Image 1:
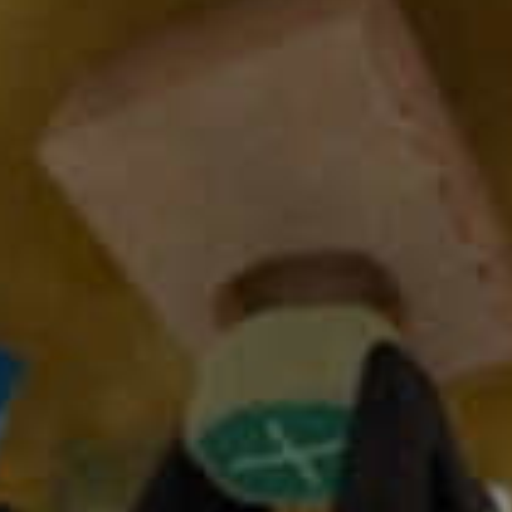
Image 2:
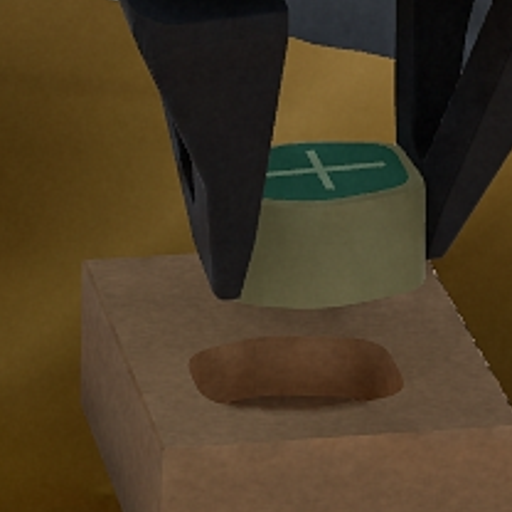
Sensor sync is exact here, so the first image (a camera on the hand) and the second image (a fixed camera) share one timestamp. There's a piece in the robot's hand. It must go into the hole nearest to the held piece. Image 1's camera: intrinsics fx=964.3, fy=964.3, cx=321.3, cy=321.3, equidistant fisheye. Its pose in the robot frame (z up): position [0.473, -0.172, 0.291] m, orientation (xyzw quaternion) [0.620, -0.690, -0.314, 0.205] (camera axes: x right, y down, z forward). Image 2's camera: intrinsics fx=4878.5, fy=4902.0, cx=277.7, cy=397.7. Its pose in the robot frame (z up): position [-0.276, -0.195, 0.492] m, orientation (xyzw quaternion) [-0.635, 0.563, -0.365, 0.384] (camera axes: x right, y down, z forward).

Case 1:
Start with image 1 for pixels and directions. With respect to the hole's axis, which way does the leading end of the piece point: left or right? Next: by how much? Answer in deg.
right, 2°

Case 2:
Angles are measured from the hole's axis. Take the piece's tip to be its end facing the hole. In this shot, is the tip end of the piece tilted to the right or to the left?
It's tilted to the right.

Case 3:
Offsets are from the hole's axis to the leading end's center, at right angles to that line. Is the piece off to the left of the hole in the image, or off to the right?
It's off to the right.

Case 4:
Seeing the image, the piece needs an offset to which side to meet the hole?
The left

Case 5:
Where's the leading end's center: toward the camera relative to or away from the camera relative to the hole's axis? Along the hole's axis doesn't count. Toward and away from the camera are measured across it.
toward

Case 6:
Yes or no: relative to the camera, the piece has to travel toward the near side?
No

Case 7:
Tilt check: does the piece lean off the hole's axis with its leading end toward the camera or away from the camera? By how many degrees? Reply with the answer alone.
toward, 1°
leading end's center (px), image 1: [309, 369]
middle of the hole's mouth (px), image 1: [307, 313]
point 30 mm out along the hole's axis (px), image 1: [282, 460]
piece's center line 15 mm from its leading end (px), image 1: [293, 448]
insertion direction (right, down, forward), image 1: [0.11, -0.69, 0.72]
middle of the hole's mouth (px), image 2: [295, 372]
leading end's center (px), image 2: [317, 272]
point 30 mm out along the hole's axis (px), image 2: [301, 185]
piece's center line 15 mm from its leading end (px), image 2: [317, 177]
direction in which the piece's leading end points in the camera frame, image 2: [0.01, 0.90, 0.44]
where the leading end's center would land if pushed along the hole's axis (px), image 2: [314, 365]
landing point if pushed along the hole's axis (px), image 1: [320, 300]
